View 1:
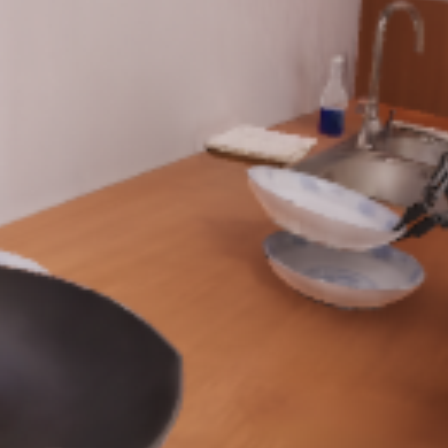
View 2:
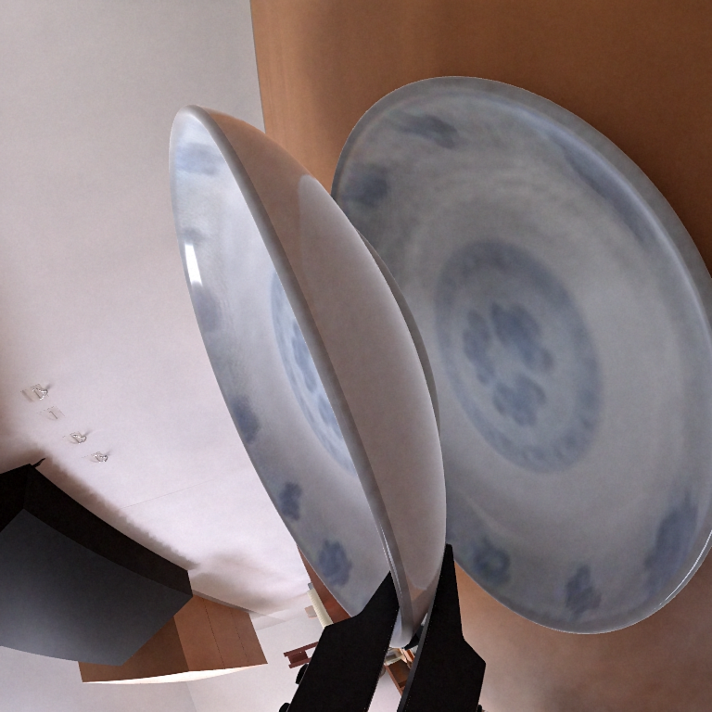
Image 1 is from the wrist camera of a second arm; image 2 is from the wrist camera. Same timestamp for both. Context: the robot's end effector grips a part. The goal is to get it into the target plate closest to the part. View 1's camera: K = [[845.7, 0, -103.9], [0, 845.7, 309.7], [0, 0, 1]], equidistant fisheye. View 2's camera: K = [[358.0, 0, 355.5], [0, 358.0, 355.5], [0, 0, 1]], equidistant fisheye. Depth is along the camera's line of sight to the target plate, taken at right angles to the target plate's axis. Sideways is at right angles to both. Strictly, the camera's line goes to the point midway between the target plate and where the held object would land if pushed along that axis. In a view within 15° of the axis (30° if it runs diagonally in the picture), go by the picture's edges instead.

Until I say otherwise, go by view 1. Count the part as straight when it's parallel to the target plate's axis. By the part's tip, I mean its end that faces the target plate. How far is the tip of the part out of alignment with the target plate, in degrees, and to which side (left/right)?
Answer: 9.4 degrees, left

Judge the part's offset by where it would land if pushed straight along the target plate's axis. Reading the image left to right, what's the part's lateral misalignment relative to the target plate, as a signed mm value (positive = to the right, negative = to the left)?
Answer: -37.4 mm

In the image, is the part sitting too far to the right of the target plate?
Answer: No

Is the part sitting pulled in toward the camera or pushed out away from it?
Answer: Pushed out away from the camera, 4.9 mm.

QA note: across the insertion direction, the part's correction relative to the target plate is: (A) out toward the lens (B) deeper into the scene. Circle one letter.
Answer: A

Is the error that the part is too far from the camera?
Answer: Yes
